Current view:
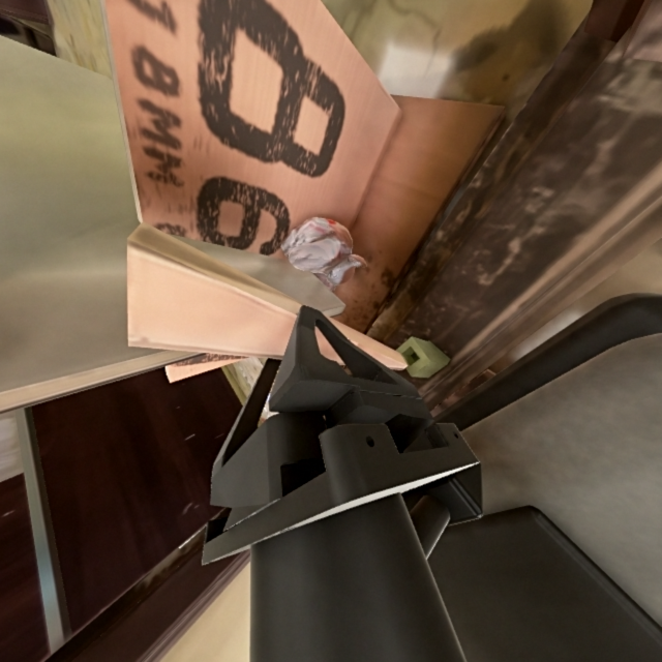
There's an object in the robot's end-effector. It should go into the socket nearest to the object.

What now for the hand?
Swing the object's back end 3 deg down in the image and 3 deg towards the camera, pivoting on its leading end. Move the object 7.8 mm up in the image. Then guide it straight in.
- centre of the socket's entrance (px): (410, 355)
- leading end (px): (401, 361)
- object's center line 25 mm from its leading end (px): (386, 357)
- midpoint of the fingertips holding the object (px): (294, 331)
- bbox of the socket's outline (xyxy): [401, 345, 420, 366]
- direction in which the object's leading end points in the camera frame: [0.78, 0.24, 0.58]
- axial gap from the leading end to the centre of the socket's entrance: 17.2 mm
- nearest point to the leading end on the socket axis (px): (402, 354)
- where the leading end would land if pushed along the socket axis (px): (409, 362)
